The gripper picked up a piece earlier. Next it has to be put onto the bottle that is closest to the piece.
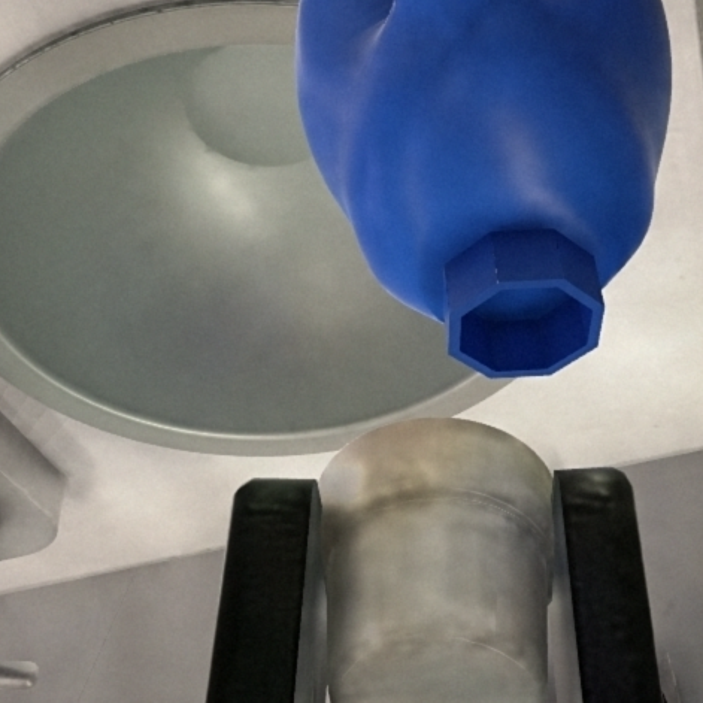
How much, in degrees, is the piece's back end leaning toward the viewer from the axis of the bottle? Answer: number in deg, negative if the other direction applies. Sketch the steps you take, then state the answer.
If it were straight, the piece would be seen about 60° from end-on
It's seen about 46° from end-on
Its back end leans 60 - 46 = 14° toward the viewer, so its leading end points away from the viewer
Answer: 14
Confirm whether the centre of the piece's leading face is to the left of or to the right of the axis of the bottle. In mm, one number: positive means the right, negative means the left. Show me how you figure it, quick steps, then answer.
Leading end at (436, 502), bottle at (525, 331)
Gap along the axis ≈ 25.7 mm
Pushed straight on, it lands at (417, 309)
Its miss has a component of 104.4 px to the left
Scale that way ≈ 8.46 px/mm
Offset = 104.4 / 8.46 = 12.3 mm
Answer: -12.3
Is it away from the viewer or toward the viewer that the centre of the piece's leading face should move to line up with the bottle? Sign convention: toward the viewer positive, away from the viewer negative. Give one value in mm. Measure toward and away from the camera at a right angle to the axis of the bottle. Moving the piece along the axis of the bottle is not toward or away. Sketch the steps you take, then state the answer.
Leading end at (436, 502), bottle at (525, 331)
Gap along the axis ≈ 25.7 mm
Pushed straight on, it lands at (417, 309)
Its miss has a component of 36.7 px toward the viewer
Scale that way ≈ 5.26 px/mm
Offset = 36.7 / 5.26 = 7.0 mm
Answer: -7.0
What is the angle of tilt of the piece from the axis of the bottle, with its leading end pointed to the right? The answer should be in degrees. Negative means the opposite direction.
3
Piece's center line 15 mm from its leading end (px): (436, 622)
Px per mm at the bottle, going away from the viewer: 5.1
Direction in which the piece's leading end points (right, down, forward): [0.02, -0.58, 0.81]
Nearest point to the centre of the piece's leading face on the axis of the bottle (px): (558, 521)
